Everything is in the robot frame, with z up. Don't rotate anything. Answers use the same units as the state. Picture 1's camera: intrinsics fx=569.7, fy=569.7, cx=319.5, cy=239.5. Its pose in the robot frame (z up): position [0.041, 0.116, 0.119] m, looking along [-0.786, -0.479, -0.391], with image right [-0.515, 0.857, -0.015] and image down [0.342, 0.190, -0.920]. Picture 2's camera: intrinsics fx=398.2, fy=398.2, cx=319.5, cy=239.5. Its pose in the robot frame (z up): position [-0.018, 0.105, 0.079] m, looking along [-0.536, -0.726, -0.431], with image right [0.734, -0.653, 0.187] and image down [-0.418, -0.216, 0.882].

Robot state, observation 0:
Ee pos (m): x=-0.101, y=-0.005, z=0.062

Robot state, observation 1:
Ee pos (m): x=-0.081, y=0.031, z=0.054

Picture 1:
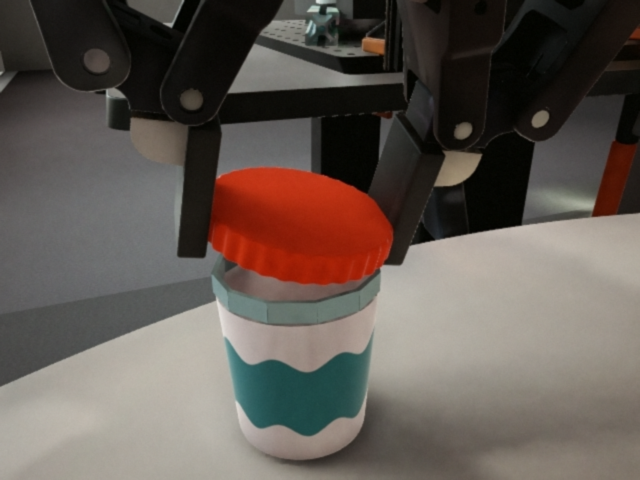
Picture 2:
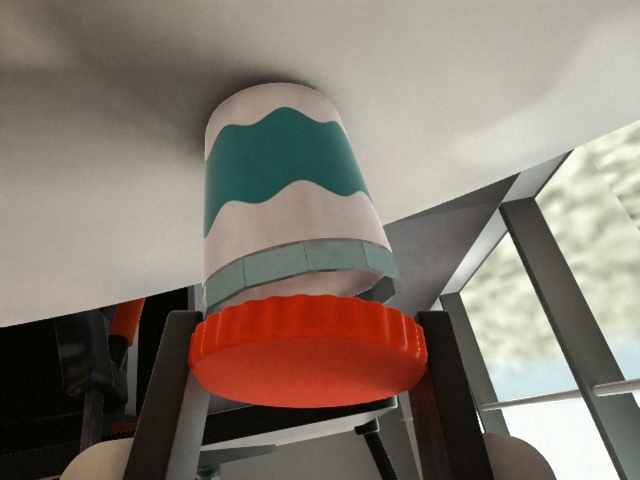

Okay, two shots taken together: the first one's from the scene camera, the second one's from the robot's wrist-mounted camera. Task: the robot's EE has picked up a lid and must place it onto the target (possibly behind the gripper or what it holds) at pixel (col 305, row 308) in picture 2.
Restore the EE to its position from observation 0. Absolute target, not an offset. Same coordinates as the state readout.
x=-0.101, y=-0.005, z=0.062
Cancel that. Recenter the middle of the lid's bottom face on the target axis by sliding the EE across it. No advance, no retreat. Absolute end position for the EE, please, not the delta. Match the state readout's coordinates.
x=-0.078, y=0.033, z=0.054
